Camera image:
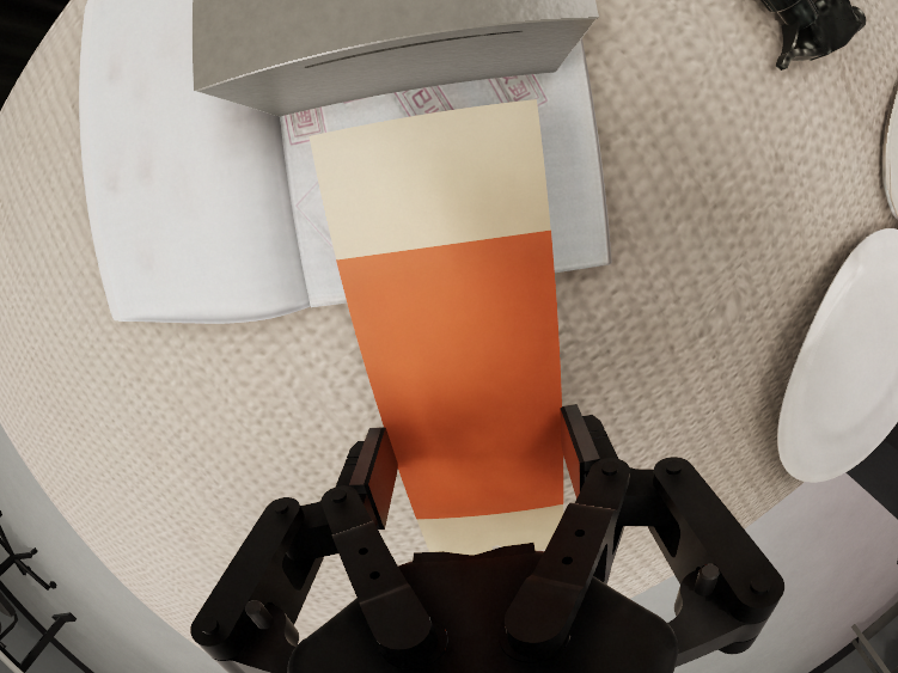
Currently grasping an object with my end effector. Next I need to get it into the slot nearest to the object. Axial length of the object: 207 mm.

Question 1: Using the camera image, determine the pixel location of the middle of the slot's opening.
(410, 45)

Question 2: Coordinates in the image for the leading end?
(419, 115)

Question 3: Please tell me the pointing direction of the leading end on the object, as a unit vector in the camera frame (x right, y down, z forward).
[-0.14, -0.94, -0.32]

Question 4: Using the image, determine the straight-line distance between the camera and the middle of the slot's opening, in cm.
13.9 cm

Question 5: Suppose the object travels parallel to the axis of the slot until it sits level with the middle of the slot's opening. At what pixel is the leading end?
(409, 39)

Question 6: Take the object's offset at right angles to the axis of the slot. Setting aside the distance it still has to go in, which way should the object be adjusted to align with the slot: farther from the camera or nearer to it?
Farther

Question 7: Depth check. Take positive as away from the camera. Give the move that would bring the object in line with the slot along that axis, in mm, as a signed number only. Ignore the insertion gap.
+5.4

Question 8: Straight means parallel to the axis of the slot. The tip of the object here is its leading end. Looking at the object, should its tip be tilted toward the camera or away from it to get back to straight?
away

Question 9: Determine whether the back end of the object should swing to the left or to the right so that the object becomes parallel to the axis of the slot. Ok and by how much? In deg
1° left

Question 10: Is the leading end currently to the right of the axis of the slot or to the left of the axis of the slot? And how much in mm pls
0.0 mm
